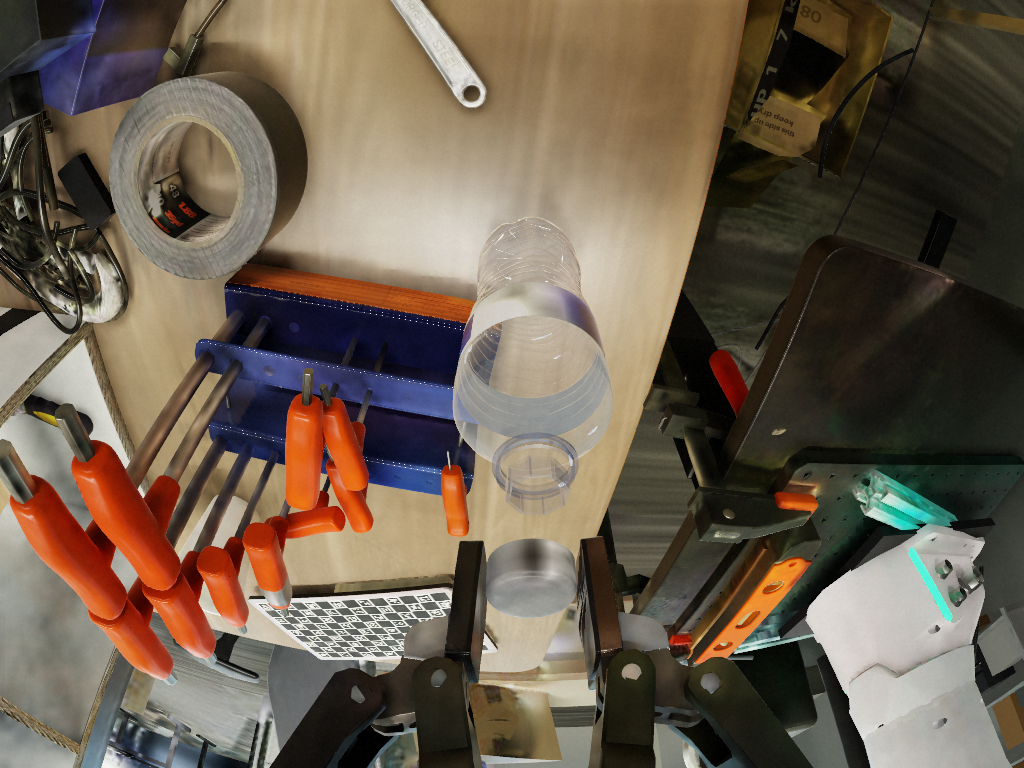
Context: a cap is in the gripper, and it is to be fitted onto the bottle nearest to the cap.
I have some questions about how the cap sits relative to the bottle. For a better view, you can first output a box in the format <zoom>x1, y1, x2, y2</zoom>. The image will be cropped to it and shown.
<zoom>450, 430, 660, 640</zoom>
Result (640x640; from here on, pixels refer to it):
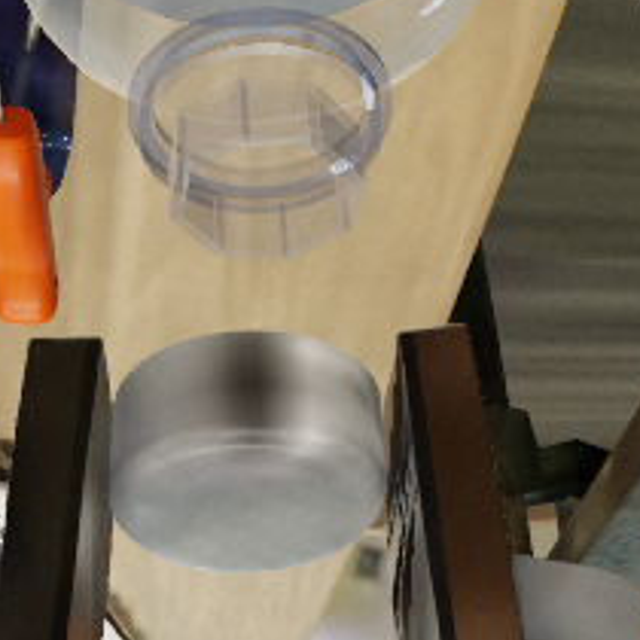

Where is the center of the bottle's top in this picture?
(267, 199)

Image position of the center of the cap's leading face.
(247, 412)

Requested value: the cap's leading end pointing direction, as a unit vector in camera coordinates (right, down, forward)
[0.01, -0.58, 0.82]

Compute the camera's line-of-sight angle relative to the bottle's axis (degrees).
49.3°

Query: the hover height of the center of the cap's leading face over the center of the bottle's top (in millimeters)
25.9 mm

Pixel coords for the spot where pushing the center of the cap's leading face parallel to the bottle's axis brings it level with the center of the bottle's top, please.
(239, 213)

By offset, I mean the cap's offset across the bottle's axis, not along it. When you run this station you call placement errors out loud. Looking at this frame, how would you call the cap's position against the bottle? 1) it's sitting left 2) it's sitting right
1

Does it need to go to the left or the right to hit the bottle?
right

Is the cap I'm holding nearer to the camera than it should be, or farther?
It's farther than it should be.

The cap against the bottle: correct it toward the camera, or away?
toward the camera

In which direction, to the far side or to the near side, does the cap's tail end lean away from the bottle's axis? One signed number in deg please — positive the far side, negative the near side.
-1.3
